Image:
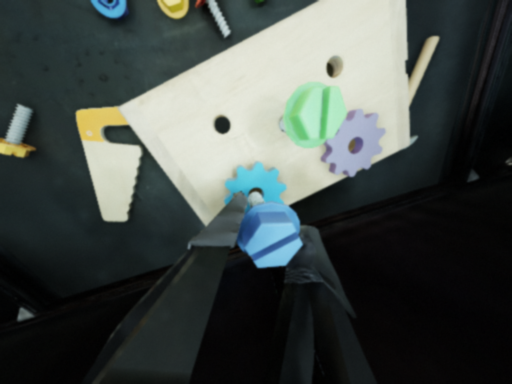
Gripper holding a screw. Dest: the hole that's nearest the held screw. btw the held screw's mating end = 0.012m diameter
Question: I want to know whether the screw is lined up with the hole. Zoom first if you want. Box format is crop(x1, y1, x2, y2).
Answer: crop(200, 150, 300, 250)
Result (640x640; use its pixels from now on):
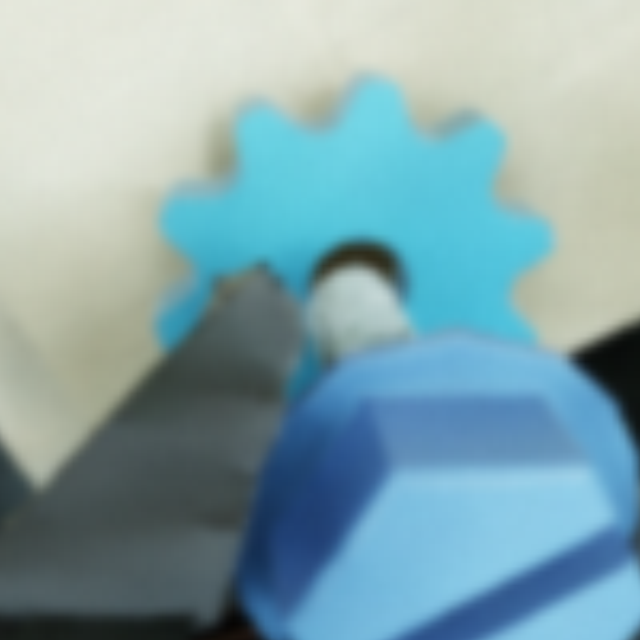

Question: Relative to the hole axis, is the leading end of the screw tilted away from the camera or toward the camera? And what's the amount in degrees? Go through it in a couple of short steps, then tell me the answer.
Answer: Leading end at (352, 306)
50 mm back along its center line: (449, 542)
If it were straight, that would be at (444, 554)
The difference has a component of 9.2 px toward the camera
At about 10.12 px/mm, that's 9.2 / 10.12 = 0.9 mm
Its rear end leans asin(0.9 / 50) = 1° that way, so its leading end points away from the camera
So: 1° away

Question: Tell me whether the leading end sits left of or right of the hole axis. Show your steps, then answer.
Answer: Leading end at (352, 306), hole at (359, 288)
Gap along the axis ≈ 4.6 mm
Pushed straight in, it lands at (347, 292)
Its miss has a component of 13.3 px left
Scale that way ≈ 7.62 px/mm
Offset = 13.3 / 7.62 = 1.7 mm
So: Left
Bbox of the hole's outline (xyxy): [309, 241, 409, 333]
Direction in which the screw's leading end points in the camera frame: [-0.16, -0.34, 0.93]
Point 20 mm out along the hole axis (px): (387, 355)
